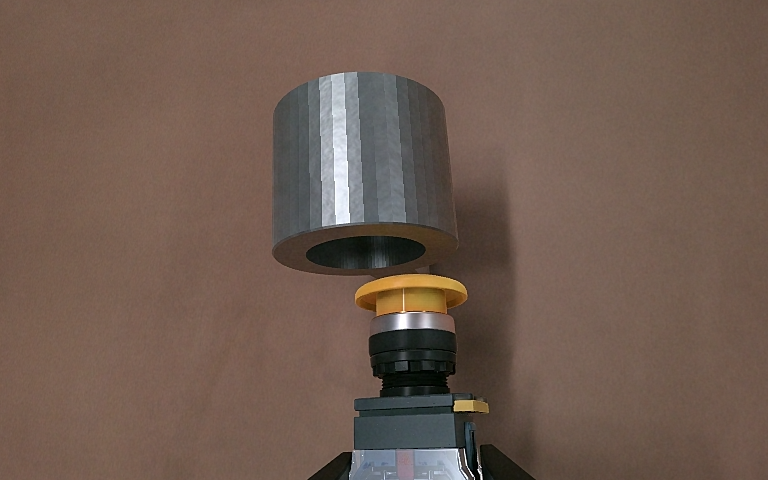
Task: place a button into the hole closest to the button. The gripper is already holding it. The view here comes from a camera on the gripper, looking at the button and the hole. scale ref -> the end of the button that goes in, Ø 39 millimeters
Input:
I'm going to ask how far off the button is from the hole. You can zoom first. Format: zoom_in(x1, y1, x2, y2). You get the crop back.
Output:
zoom_in(230, 150, 560, 480)
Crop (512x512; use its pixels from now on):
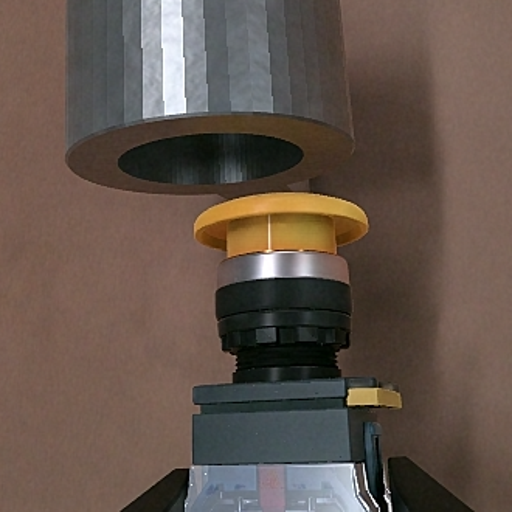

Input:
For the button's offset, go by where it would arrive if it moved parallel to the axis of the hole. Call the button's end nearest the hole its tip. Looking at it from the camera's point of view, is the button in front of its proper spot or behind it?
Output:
behind

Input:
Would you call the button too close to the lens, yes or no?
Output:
No

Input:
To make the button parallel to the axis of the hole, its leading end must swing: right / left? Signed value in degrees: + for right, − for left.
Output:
-2

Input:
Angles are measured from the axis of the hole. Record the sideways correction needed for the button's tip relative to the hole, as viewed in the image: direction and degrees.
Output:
Left, 2°

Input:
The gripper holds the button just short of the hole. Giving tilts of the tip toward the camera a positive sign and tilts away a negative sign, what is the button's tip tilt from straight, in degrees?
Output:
-4°

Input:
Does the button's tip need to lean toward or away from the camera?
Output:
It needs to lean toward the camera.

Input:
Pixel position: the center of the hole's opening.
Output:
(211, 161)

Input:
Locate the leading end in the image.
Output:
(279, 208)

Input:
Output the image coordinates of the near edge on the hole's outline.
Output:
(205, 133)

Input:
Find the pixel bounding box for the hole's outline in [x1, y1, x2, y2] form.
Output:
[117, 132, 303, 184]

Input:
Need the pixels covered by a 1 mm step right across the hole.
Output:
4.4

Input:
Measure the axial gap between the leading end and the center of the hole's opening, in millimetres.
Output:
10.9 mm

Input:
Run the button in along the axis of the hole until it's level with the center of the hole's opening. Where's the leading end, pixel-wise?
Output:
(276, 162)

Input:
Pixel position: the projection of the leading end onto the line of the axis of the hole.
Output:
(213, 208)
